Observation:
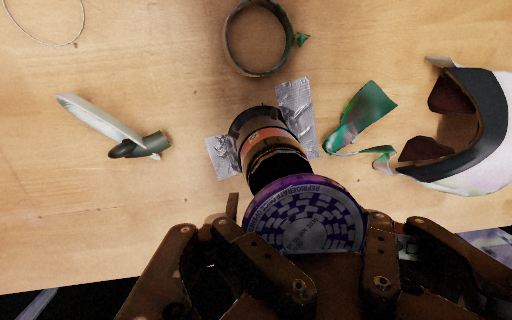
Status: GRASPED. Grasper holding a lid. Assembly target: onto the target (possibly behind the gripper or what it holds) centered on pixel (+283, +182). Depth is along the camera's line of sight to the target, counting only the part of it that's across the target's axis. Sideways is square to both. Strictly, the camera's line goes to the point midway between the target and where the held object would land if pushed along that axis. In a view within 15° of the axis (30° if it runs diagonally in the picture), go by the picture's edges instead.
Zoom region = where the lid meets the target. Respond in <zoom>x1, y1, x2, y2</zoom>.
<zoom>170, 30, 450, 310</zoom>
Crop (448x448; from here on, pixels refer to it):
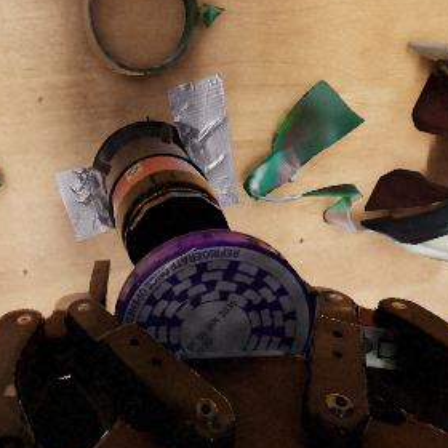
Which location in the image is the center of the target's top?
(181, 244)
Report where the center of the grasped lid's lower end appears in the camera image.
(208, 318)
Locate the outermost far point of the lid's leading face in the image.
(240, 386)
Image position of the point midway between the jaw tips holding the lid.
(182, 270)
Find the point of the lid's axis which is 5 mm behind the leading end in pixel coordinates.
(212, 327)
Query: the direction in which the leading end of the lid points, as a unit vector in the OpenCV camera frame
[-0.06, -0.27, 0.96]
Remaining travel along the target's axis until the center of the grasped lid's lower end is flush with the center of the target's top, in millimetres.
76 mm
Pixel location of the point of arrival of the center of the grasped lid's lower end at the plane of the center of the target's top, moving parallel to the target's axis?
(168, 227)
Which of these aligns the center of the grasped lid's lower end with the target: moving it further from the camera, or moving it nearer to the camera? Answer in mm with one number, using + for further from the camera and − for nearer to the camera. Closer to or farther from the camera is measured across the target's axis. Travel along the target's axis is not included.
+13
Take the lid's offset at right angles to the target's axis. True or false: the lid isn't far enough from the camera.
True
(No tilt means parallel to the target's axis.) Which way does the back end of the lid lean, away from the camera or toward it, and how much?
Toward the camera, 6 degrees.
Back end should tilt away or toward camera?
away
